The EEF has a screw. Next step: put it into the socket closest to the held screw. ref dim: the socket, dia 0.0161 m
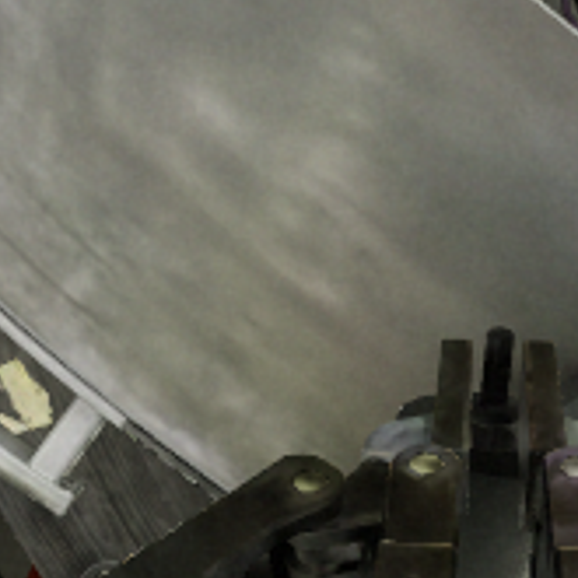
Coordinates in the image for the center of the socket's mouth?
(483, 433)

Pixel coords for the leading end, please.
(491, 422)

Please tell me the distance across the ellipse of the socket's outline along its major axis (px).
68

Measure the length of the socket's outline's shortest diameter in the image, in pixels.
29

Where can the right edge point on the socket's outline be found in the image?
(516, 441)

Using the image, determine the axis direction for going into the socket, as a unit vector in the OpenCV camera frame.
[-0.23, 0.96, 0.16]

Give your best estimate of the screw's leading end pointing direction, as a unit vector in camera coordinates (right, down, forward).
[-0.08, 0.98, 0.17]

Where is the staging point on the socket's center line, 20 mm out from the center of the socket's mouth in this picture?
(504, 356)

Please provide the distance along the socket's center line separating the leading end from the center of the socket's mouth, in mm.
8

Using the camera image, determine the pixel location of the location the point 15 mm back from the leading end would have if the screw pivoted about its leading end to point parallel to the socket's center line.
(508, 360)

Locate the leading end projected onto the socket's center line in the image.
(491, 402)

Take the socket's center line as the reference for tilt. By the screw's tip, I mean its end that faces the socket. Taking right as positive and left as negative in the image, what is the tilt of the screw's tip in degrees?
9°

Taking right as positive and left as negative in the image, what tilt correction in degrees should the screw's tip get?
-9°

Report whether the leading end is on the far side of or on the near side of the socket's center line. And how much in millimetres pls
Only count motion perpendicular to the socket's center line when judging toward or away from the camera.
11 mm to the near side

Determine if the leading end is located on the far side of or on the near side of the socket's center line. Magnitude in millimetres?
11 mm to the near side
